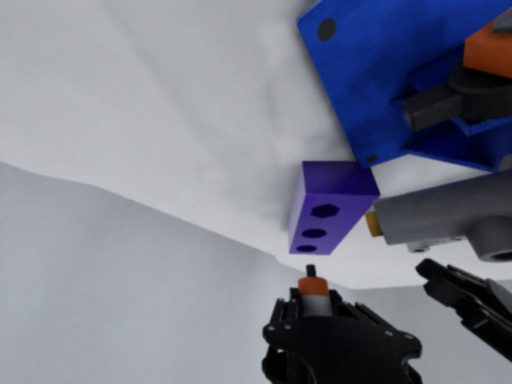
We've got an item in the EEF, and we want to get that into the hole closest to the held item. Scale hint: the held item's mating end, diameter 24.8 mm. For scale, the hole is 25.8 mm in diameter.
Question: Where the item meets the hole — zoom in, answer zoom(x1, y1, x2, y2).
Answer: zoom(230, 210, 360, 340)
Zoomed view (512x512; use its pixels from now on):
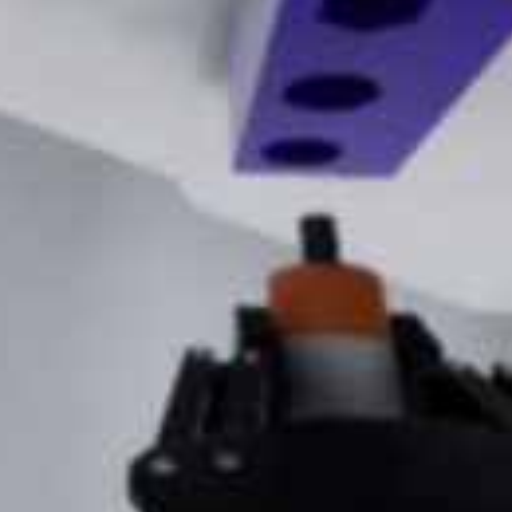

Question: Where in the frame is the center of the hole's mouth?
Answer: [330, 93]

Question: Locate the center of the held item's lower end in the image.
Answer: [316, 217]

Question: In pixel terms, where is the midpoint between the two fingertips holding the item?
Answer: [322, 340]

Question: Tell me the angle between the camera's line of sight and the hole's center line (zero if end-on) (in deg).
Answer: 67.3 degrees

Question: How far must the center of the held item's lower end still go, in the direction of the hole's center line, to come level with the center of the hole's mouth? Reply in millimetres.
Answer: 31.8 mm

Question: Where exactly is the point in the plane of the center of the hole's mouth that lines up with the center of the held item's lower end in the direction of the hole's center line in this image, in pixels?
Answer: [304, 97]

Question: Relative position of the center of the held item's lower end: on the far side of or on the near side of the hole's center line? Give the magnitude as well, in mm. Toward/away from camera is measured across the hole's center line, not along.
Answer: Can't tell exactly from this view: somewhere between 6.0 mm to the near side and 5.0 mm to the far side. I'd look again from closer, or from another side.
